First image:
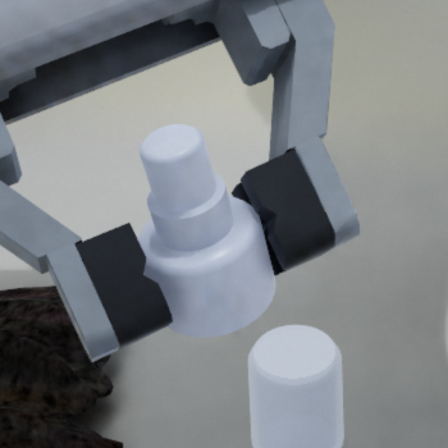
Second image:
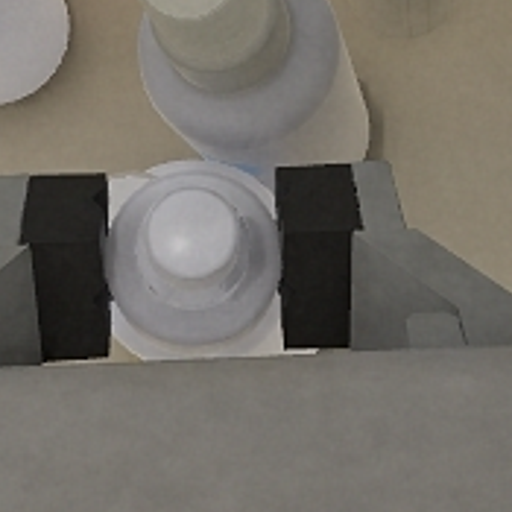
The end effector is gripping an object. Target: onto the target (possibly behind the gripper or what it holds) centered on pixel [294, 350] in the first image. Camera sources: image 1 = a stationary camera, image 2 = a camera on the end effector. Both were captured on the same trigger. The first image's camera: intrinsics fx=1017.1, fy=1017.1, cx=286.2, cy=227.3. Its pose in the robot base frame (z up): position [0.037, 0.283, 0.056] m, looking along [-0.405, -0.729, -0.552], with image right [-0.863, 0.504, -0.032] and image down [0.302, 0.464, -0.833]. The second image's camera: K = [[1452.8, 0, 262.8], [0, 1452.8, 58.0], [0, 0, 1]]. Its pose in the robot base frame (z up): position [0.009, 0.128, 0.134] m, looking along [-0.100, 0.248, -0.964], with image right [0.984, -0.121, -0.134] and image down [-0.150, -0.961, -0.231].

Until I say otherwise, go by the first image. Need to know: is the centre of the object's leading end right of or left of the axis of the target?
Left
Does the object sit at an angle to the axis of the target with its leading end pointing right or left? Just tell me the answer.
Right
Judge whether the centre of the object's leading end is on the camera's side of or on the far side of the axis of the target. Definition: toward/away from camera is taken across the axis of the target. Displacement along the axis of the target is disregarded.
Far side
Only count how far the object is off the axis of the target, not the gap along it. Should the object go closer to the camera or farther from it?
Closer
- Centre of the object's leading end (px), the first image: (216, 293)
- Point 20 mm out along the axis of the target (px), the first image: (291, 262)
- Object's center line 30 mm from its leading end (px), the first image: (175, 159)
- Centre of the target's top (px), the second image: (128, 229)
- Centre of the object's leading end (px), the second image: (194, 271)
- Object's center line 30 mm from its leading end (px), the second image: (192, 236)
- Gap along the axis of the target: 12 mm
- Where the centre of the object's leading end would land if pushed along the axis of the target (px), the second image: (210, 279)
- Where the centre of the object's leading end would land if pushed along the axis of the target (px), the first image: (220, 346)
